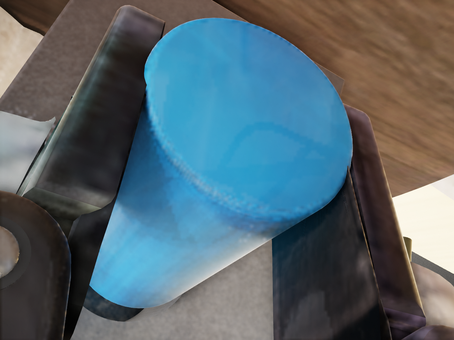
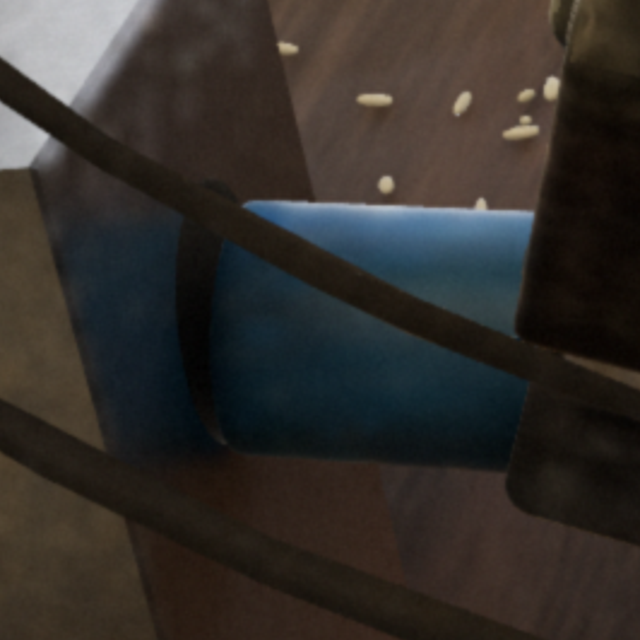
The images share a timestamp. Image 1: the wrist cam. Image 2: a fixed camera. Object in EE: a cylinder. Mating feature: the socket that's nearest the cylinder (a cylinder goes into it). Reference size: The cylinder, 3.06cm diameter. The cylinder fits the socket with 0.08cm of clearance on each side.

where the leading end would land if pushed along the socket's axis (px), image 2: [223, 328]
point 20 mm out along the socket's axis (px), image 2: [381, 300]

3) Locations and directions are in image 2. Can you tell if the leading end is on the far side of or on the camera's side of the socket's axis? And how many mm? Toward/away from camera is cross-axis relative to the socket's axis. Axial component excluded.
far side, 0.3 mm
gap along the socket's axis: 2.4 mm
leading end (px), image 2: [241, 327]
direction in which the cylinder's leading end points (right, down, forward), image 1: [-0.42, 0.42, 0.80]

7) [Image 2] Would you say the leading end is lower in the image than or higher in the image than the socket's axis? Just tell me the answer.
lower

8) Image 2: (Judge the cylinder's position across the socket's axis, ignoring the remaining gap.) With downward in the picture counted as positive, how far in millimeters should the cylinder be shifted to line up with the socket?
-2.1 mm
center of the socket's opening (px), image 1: [131, 250]

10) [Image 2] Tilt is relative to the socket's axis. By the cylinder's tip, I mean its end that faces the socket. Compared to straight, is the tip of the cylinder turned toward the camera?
Yes
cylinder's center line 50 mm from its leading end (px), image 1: [231, 140]
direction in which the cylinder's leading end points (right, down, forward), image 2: [-0.93, -0.03, 0.37]
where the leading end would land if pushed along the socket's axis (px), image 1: [138, 244]
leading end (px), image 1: [140, 242]
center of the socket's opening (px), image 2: [221, 310]

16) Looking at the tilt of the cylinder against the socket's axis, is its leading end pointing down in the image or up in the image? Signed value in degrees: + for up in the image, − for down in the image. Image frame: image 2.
7

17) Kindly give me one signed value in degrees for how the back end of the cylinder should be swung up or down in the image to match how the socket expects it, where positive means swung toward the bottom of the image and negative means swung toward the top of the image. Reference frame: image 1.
+7°
